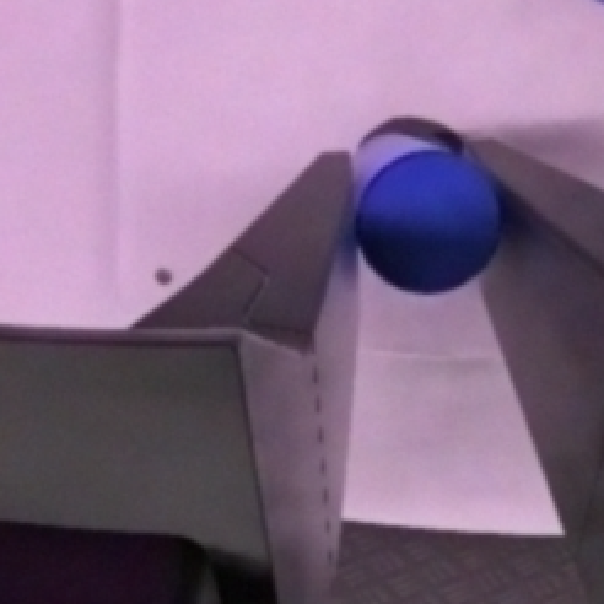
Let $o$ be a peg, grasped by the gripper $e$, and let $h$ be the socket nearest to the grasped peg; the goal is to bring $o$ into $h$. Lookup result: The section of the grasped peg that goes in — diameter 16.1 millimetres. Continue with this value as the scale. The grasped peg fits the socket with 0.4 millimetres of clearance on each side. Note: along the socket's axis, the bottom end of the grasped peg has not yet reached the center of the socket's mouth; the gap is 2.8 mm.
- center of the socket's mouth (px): (412, 180)
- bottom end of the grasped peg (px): (392, 181)
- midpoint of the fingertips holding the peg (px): (396, 183)
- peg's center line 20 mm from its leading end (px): (403, 194)
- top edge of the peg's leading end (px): (393, 133)
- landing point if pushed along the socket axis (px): (394, 177)
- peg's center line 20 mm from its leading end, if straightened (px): (379, 214)
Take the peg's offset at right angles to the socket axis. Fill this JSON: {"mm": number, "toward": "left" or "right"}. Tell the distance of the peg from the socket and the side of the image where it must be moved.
{"mm": 3.1, "toward": "right"}
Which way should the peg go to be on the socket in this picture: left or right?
right
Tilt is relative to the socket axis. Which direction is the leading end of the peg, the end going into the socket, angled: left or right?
left
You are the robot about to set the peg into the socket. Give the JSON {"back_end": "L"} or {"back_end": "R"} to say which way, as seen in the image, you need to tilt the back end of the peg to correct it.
{"back_end": "L"}
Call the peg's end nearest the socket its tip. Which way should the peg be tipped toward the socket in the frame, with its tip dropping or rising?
rising
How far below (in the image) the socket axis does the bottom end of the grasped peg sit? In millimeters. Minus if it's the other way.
-0.5
